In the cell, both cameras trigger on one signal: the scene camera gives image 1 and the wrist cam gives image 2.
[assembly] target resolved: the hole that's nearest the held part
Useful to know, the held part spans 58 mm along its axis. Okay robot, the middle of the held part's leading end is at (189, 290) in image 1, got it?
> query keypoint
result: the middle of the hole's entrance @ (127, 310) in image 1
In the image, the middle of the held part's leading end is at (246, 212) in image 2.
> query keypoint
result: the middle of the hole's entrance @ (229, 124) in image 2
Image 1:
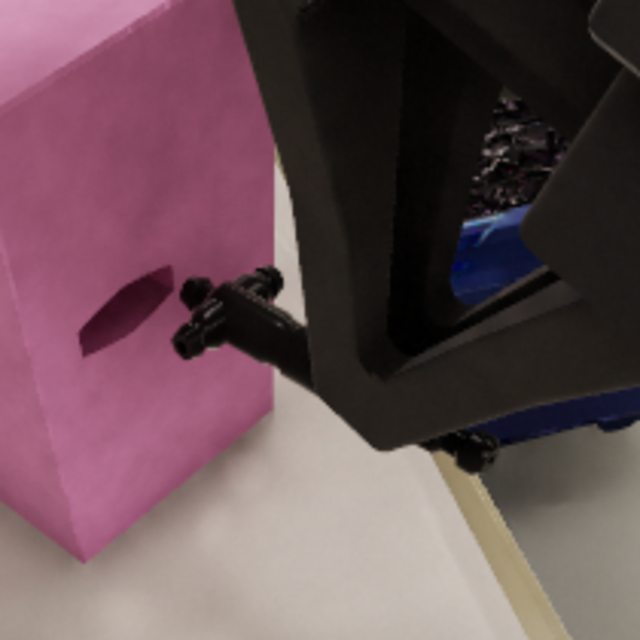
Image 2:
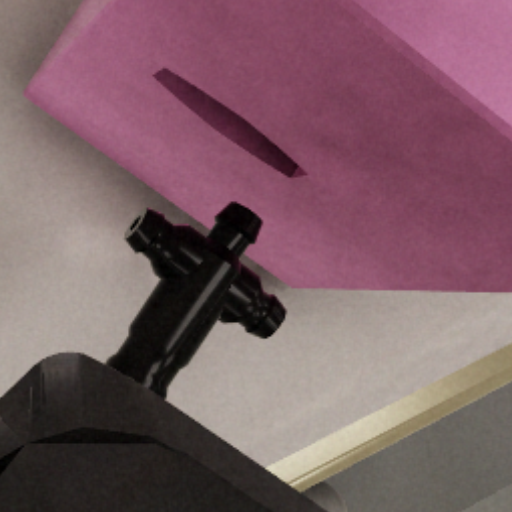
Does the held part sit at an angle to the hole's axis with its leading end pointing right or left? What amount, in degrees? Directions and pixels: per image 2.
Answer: right, 1 deg

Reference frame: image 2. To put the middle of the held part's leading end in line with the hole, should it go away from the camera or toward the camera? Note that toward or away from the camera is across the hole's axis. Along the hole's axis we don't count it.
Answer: away

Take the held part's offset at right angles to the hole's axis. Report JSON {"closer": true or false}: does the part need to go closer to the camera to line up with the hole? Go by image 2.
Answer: {"closer": false}

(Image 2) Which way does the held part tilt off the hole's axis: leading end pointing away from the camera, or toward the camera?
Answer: toward

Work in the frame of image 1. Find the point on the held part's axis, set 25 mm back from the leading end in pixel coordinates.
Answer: (306, 356)

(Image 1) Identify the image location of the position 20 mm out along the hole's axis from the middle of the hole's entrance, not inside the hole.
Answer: (213, 358)

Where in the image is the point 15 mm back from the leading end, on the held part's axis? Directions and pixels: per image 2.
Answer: (176, 317)

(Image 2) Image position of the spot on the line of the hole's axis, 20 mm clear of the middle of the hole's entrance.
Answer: (142, 261)

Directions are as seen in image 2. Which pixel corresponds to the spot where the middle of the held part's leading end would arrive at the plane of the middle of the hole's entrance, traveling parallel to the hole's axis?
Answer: (284, 152)

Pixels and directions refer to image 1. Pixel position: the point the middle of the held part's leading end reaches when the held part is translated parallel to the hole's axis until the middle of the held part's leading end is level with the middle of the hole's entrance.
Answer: (152, 271)
